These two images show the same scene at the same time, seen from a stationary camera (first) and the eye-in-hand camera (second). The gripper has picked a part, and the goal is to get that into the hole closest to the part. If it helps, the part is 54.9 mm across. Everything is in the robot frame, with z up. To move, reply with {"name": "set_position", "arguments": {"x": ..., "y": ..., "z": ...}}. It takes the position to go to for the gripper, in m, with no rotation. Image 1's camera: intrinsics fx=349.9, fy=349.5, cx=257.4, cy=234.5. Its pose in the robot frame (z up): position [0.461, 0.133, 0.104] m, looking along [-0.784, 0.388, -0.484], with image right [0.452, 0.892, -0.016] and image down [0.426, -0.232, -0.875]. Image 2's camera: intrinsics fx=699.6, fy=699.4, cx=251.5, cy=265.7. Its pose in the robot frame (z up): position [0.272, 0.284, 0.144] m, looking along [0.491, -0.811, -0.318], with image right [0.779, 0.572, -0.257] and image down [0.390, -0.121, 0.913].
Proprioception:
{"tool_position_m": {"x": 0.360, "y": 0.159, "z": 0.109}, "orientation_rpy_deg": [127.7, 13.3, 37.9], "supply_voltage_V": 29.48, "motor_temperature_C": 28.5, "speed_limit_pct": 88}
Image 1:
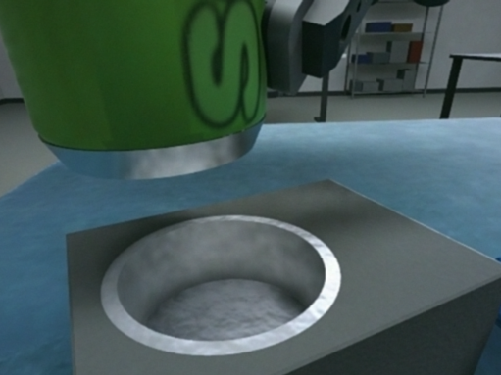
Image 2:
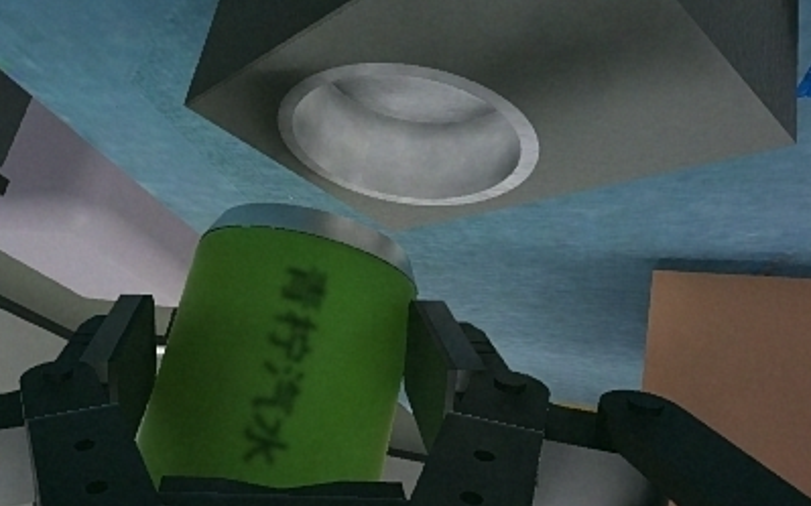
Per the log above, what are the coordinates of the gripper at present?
{"x": 0.360, "y": 0.159, "z": 0.109}
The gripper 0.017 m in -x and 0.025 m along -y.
{"name": "set_position", "arguments": {"x": 0.343, "y": 0.134, "z": 0.109}}
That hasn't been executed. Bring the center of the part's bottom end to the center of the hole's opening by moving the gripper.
{"name": "set_position", "arguments": {"x": 0.373, "y": 0.168, "z": 0.075}}
